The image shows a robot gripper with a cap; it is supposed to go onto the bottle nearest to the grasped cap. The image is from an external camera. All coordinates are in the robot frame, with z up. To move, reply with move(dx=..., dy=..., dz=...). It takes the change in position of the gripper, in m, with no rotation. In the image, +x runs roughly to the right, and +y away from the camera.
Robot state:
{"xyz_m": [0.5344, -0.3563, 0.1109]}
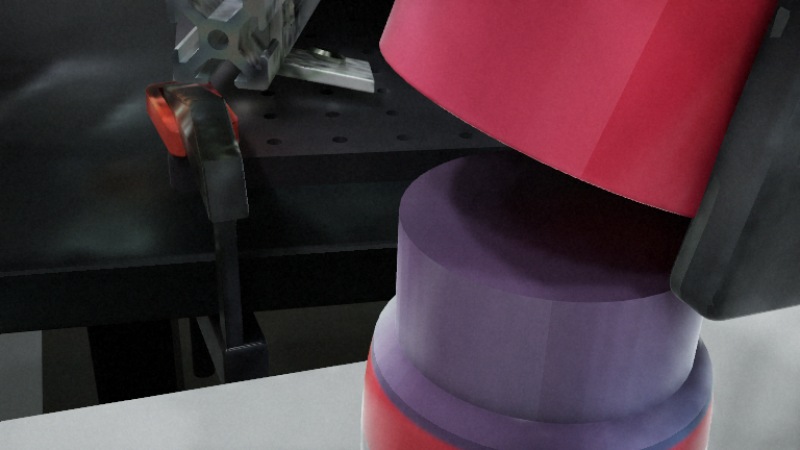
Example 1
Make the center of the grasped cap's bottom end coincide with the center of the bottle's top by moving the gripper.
move(dx=0.0000, dy=-0.0011, dz=-0.0129)
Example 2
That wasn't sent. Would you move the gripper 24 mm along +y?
move(dx=0.0000, dy=0.0240, dz=0.0000)
